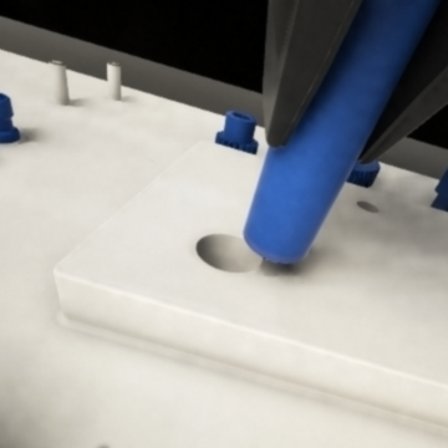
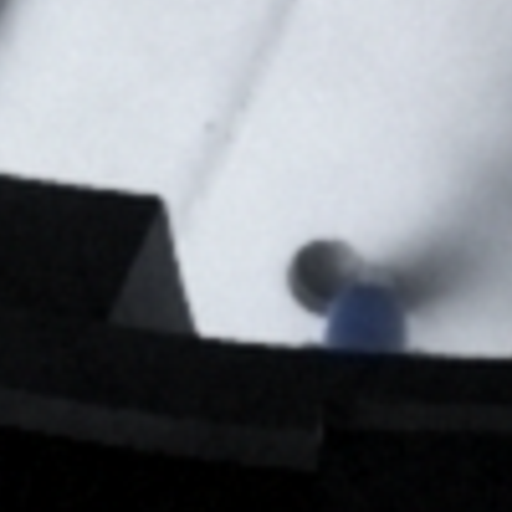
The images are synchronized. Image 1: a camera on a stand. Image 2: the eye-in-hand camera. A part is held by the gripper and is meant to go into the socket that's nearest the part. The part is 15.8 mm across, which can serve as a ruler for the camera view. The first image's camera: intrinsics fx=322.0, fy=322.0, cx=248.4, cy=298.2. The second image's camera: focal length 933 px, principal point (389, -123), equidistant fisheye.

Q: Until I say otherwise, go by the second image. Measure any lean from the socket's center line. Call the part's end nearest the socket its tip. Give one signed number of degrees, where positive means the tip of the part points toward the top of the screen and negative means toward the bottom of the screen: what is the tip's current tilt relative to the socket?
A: 8.0

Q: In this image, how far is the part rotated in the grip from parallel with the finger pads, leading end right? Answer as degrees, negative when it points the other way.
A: 0.1

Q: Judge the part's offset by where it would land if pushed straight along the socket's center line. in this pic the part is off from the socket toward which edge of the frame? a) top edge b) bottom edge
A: b

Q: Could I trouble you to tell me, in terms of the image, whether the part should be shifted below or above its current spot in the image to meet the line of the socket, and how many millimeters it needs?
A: Above, 6.4 mm

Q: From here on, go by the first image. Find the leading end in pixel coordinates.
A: (275, 240)

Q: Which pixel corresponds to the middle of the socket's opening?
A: (229, 251)

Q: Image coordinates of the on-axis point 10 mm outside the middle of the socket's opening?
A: (237, 216)

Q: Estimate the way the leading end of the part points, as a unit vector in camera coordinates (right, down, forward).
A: [-0.25, 0.63, 0.74]

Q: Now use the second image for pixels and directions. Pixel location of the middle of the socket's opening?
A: (329, 278)

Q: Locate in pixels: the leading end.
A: (367, 318)

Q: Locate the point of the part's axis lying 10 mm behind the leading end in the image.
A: (365, 339)

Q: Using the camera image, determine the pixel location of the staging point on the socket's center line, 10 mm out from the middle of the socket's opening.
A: (325, 289)

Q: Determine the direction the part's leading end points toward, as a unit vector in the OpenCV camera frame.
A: [0.01, 0.06, 1.00]

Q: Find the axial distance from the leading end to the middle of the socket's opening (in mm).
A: 7.9

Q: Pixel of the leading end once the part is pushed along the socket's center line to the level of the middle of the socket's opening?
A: (368, 308)

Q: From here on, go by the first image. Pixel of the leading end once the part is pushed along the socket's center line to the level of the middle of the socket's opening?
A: (266, 267)

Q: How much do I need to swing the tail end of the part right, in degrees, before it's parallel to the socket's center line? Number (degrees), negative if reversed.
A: -3.1
